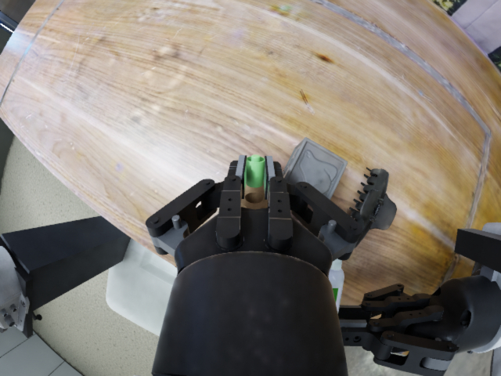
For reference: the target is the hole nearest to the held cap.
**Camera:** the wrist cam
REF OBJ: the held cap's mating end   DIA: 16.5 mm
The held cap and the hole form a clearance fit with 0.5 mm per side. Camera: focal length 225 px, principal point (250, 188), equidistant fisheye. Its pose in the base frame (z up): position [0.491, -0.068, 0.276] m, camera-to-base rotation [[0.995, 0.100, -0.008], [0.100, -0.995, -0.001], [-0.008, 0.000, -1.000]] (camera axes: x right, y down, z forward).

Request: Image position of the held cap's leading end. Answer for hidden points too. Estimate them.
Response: (254, 183)
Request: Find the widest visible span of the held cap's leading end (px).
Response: 17 px
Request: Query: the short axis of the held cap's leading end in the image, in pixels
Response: 8 px
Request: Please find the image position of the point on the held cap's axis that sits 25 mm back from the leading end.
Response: (255, 157)
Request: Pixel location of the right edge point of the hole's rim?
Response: (263, 198)
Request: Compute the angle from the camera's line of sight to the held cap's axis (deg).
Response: 64°
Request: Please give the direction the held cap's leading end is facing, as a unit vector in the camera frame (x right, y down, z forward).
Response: [-0.03, 0.89, 0.46]
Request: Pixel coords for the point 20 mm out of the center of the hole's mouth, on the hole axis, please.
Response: (255, 180)
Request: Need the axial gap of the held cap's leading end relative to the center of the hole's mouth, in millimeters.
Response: 16.8 mm
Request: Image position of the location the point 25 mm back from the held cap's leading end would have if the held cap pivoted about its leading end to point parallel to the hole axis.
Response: (256, 159)
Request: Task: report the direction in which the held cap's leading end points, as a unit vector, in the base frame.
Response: [0.06, -0.89, -0.46]
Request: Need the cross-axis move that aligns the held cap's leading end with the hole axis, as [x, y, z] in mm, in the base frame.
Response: [0.2, 0.9, -1.3]
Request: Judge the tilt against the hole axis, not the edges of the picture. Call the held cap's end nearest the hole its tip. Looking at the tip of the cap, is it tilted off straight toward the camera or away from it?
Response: Toward
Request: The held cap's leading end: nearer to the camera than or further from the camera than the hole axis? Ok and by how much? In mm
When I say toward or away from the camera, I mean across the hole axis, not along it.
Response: nearer, 1.6 mm
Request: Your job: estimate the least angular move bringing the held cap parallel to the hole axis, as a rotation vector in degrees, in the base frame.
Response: [7, 1, -1]
